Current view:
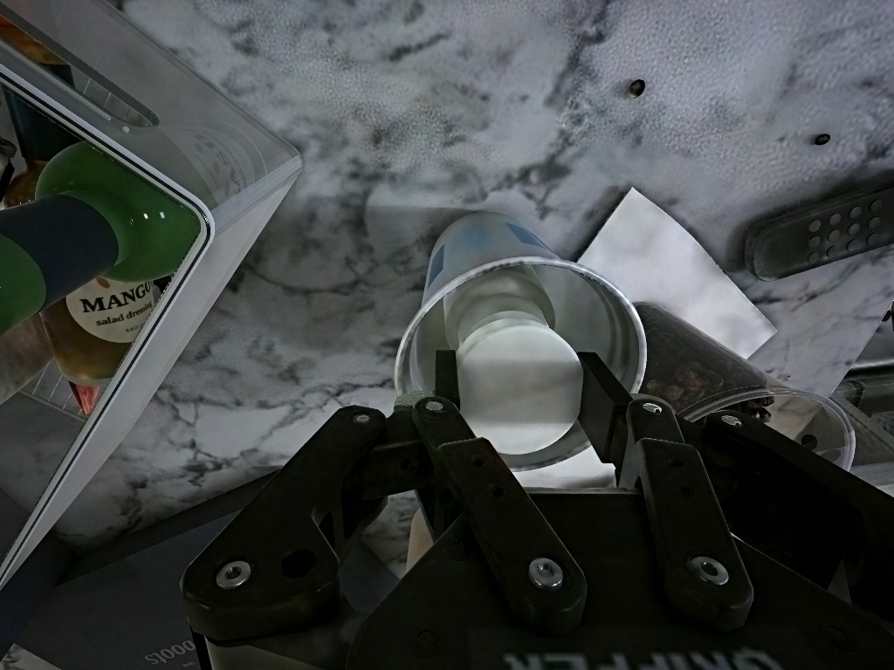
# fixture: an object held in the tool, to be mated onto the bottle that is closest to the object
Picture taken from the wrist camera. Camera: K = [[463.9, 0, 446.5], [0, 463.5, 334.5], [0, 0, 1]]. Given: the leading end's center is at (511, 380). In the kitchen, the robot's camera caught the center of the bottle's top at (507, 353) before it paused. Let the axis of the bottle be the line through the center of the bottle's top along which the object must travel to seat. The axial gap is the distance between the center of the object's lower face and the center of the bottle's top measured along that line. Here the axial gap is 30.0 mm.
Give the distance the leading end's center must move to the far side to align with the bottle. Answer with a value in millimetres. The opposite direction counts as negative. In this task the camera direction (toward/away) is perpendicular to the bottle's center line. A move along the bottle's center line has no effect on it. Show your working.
Leading end at (511, 380), bottle at (507, 353)
Gap along the axis ≈ 30.0 mm
Pushed straight on, it lands at (500, 339)
Its miss has a component of 14.7 px to the near side
Scale that way ≈ 1.99 px/mm
Offset = 14.7 / 1.99 = 7.4 mm
Answer: 7.4
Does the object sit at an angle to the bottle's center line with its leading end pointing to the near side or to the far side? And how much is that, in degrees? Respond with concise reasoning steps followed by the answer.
If it were straight, the object would be seen about 36° from end-on
It's seen about 21° from end-on
Its back end leans 36 - 21 = 15° to the near side, so its leading end points to the far side
Answer: 15° to the far side
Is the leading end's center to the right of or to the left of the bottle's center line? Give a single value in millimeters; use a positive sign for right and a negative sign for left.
-1.3
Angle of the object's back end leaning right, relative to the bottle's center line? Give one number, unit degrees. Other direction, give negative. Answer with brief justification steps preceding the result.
Leading end at (511, 380)
10 mm back along its center line: (517, 389)
If it were straight, that would be at (516, 397)
The difference has a component of 2.9 px right
At about 2.9 px/mm, that's 2.9 / 2.9 = 1.0 mm
Its back end leans asin(1.0 / 10) = 6° that way, so its leading end points left
Answer: 6
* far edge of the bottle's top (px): (518, 389)
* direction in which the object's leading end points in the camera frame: [-0.05, -0.21, 0.98]
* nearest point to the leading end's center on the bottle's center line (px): (519, 395)
